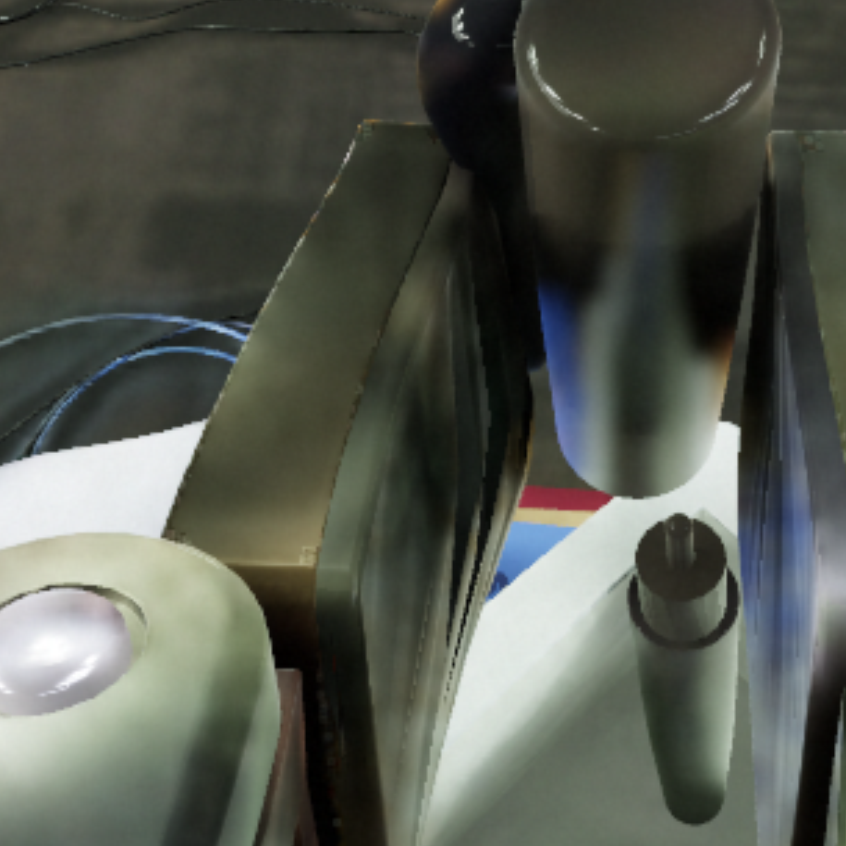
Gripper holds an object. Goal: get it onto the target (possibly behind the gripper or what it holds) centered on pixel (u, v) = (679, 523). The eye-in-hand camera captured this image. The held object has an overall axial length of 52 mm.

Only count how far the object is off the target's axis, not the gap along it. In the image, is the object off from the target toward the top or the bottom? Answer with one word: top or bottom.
top

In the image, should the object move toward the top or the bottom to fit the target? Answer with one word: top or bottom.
bottom

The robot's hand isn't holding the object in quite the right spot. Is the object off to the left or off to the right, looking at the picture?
It's off to the left.

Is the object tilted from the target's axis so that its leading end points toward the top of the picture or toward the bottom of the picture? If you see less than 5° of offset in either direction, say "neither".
neither

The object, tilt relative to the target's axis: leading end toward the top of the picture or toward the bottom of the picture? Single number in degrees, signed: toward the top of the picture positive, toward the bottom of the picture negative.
-1

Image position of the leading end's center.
(636, 423)

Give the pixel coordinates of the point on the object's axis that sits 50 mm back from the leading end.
(642, 45)

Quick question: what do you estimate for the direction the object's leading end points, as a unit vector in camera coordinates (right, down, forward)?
[0.03, 0.37, 0.93]

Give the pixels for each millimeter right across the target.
10.6

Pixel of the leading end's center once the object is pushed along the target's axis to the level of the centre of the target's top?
(638, 504)

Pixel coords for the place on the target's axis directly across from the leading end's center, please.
(685, 445)

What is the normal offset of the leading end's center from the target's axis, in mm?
4.2 mm
